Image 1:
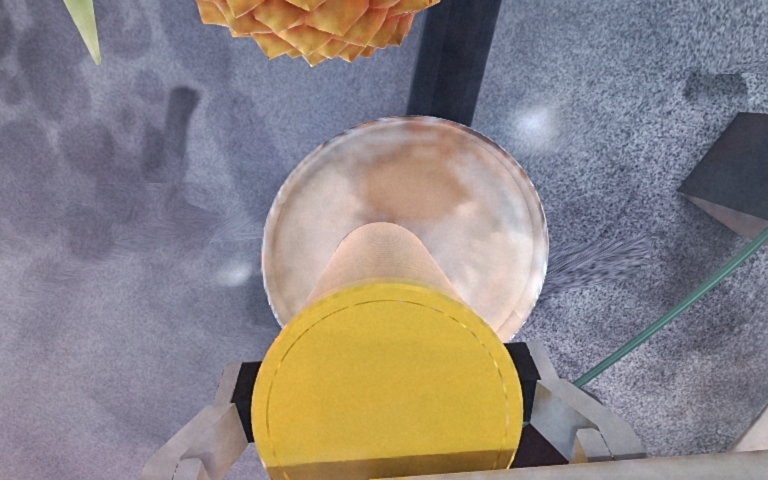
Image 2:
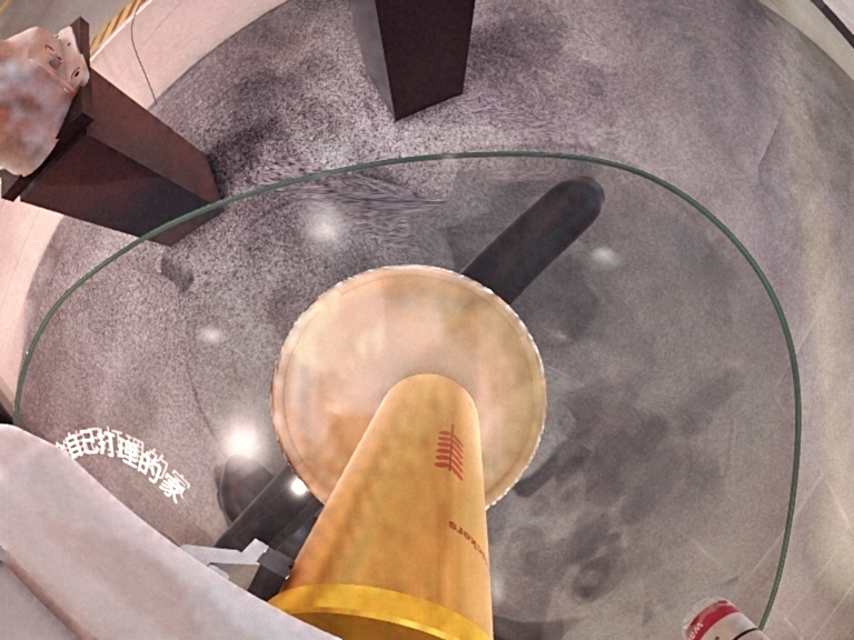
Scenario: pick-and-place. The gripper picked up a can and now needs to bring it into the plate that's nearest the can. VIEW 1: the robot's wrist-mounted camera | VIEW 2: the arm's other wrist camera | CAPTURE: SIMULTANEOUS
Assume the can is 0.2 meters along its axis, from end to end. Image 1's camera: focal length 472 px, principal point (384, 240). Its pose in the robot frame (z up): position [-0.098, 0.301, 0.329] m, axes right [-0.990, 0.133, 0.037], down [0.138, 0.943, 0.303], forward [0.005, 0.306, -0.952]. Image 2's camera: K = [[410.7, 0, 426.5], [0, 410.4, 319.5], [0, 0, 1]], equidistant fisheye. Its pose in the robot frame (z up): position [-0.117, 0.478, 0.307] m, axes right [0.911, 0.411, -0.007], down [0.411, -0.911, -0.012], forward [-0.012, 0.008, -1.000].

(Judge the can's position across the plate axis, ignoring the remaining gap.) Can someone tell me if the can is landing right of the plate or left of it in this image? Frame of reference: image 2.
It's landing right of it.
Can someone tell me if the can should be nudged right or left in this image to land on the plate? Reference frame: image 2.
It should be nudged left.
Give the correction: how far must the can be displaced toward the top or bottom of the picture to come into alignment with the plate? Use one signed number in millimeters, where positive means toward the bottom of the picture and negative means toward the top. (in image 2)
-7 mm
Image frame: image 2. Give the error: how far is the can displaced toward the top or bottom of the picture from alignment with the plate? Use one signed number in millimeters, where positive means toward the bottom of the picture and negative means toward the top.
+7 mm
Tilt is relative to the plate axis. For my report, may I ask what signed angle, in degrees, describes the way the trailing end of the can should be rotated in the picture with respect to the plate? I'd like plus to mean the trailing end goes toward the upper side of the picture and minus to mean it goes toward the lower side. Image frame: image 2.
+10°
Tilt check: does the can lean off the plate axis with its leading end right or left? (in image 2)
right
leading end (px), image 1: (381, 271)
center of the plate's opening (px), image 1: (405, 264)
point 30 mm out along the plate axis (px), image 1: (409, 281)
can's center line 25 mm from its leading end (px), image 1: (381, 279)
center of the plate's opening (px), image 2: (406, 407)
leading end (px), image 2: (428, 419)
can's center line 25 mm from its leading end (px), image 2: (425, 434)
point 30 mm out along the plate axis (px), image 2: (403, 417)
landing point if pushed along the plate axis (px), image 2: (428, 417)
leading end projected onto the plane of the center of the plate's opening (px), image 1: (381, 268)
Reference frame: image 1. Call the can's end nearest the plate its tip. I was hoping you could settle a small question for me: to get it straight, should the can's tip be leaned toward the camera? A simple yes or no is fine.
Yes
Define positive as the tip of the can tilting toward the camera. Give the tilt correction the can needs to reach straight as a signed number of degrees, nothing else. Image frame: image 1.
11
